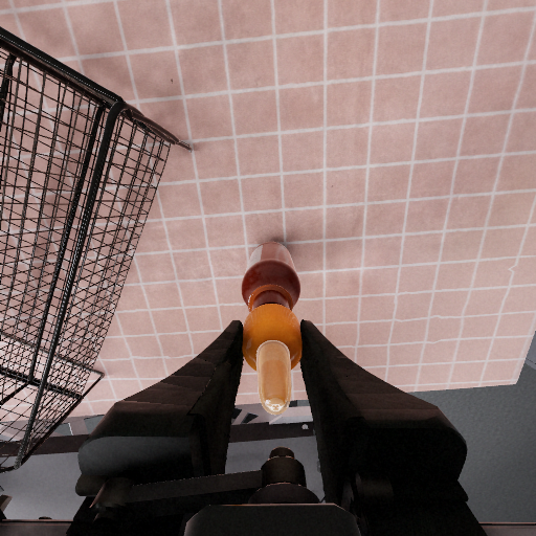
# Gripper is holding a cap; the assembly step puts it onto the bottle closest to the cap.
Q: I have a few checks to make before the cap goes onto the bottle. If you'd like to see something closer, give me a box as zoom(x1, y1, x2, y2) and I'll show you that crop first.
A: zoom(160, 260, 360, 460)
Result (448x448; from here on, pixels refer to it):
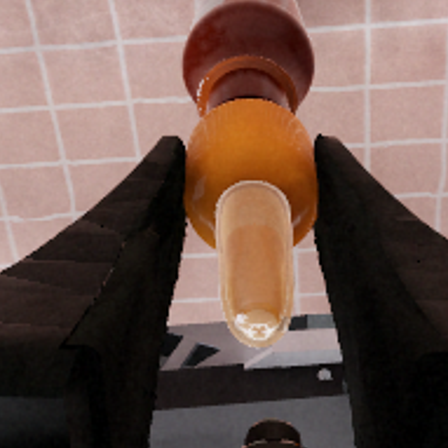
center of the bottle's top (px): (248, 135)
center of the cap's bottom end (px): (249, 156)
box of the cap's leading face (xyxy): [186, 97, 313, 210]
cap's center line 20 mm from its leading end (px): (250, 206)
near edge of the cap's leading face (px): (249, 97)
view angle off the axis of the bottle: 31.9°
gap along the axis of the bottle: 10.0 mm
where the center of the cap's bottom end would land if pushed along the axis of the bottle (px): (249, 134)
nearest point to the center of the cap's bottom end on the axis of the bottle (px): (248, 156)
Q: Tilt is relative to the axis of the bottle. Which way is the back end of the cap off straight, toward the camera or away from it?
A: Toward the camera, by 3.6°.
